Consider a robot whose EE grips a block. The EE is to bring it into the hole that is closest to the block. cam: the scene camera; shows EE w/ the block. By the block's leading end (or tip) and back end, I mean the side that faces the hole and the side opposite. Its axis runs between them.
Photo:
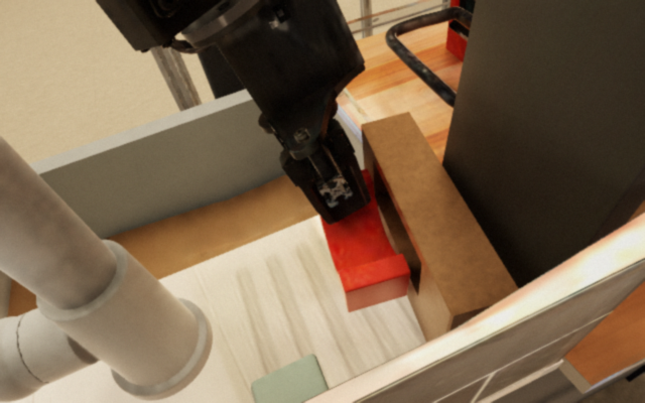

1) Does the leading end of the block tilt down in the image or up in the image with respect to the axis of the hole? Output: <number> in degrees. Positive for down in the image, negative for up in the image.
0

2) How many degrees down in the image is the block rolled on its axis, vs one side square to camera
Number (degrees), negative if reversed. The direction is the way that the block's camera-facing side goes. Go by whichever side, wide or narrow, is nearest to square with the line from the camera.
-28

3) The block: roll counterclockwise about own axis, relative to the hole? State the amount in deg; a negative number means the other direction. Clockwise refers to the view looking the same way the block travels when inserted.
-6

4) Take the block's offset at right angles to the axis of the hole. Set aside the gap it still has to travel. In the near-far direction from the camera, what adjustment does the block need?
Move it nearer the camera.

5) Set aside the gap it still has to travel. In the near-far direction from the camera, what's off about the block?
It's too far from the camera.
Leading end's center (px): (386, 230)
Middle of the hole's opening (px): (394, 224)
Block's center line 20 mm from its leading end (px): (348, 241)
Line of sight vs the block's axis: 80 degrees
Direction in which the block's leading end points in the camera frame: [0.96, -0.27, 0.05]
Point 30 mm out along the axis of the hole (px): (332, 242)
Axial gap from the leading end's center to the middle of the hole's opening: 1 mm
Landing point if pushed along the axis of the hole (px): (389, 229)
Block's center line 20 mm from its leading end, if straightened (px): (348, 240)
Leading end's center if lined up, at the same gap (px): (391, 225)
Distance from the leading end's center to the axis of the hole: 15 mm
